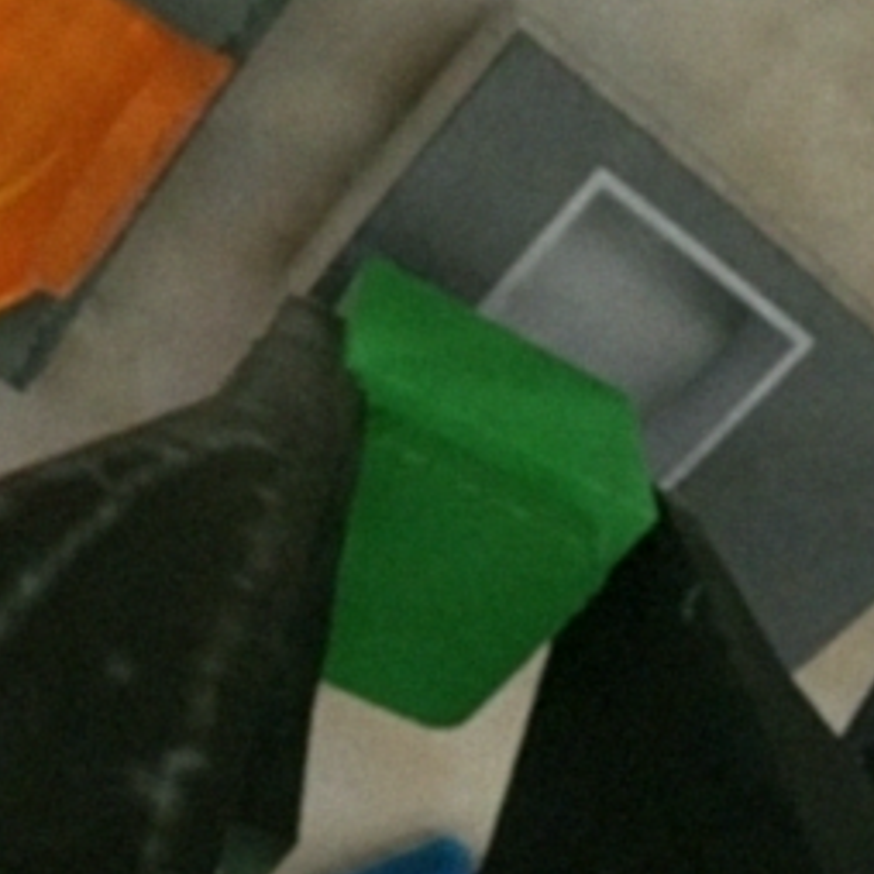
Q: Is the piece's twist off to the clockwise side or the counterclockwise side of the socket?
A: counterclockwise
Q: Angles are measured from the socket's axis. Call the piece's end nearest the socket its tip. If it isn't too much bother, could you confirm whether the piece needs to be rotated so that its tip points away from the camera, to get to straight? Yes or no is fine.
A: Yes
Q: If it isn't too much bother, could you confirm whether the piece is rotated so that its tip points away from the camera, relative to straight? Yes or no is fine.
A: No
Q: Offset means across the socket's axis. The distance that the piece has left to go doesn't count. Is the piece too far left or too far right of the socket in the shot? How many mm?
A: Left, 21.0 mm
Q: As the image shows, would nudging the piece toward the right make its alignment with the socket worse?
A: No
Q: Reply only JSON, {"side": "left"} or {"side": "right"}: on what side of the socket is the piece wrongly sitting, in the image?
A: {"side": "left"}
